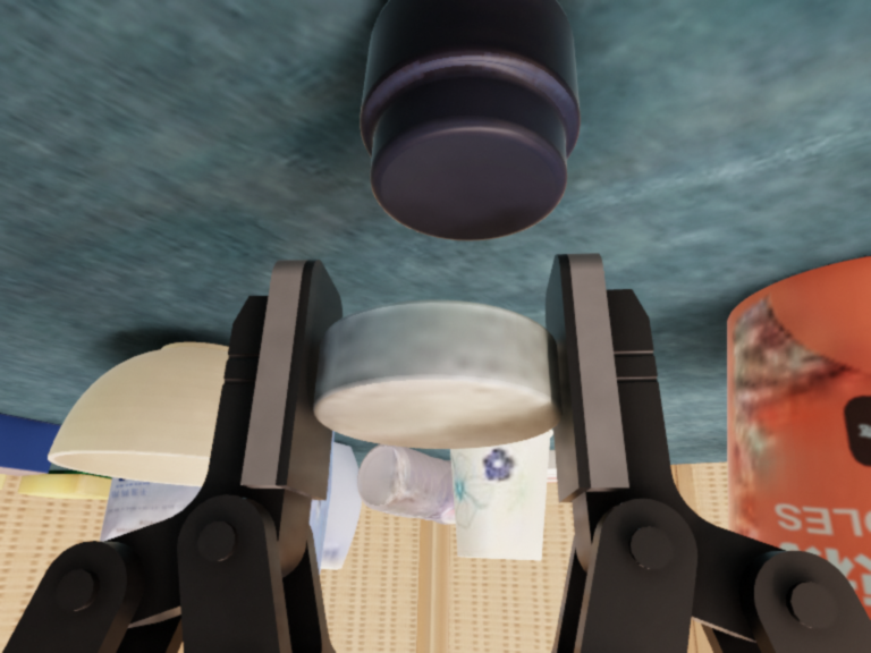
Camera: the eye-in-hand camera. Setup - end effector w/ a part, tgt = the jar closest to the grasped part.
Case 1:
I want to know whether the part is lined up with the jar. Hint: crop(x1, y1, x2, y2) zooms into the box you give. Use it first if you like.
crop(220, 0, 760, 540)
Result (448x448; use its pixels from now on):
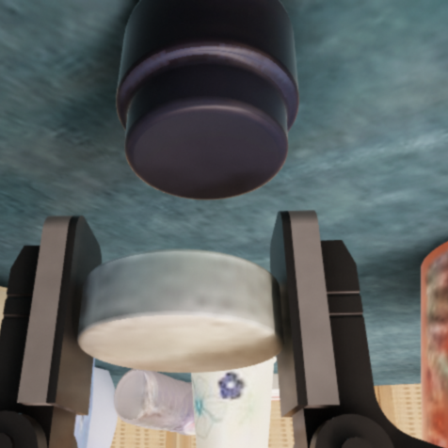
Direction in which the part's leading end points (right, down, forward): [0.02, -0.91, 0.42]
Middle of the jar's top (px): (205, 161)
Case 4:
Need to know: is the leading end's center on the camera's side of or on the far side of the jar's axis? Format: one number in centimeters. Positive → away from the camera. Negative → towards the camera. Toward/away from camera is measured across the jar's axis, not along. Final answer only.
+0.85
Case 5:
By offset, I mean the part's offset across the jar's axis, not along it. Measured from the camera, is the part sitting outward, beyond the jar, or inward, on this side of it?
Outward
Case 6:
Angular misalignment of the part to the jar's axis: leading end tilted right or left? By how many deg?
1° left
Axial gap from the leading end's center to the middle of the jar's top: 2.64 cm
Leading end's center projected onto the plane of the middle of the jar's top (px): (186, 183)
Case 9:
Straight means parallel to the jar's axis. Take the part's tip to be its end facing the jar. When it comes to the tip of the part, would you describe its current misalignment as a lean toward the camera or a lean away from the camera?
Away
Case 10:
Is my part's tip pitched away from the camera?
Yes.
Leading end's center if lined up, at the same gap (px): (202, 277)
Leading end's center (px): (181, 291)
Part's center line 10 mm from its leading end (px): (180, 338)
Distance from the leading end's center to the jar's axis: 0.94 cm
